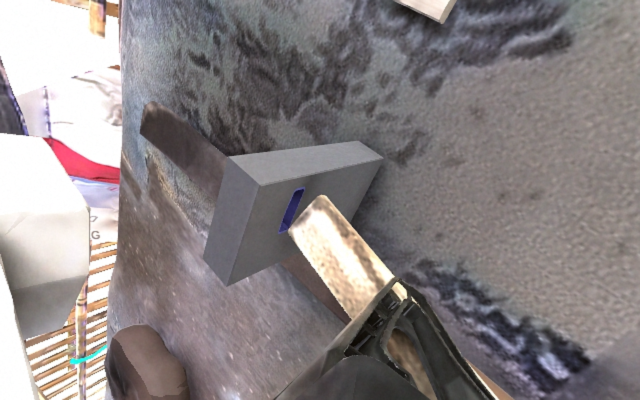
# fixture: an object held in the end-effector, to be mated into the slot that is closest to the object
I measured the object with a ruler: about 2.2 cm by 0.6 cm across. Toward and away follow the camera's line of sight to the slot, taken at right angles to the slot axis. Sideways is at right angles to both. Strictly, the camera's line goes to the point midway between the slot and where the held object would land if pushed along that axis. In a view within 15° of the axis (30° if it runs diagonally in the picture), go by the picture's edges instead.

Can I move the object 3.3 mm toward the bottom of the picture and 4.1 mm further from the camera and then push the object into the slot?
Not yet. Swing the object's rear end 10 degrees toward the top of the picture, pivoting on its leading end. Twist it 18 degrees anticlockwise, as seen from its rear end. Then make that move, and guide it straight in.
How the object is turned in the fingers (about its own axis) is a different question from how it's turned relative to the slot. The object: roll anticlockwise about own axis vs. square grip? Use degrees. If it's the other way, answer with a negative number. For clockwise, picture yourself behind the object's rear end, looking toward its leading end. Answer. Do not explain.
-7
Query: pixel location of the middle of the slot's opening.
[290, 211]
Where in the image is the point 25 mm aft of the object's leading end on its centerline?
[342, 260]
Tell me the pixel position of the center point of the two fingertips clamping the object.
[388, 308]
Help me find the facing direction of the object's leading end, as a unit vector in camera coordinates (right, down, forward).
[-0.58, -0.70, 0.42]
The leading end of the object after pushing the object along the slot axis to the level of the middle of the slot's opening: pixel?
[292, 202]
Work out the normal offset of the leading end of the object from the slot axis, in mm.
5.3
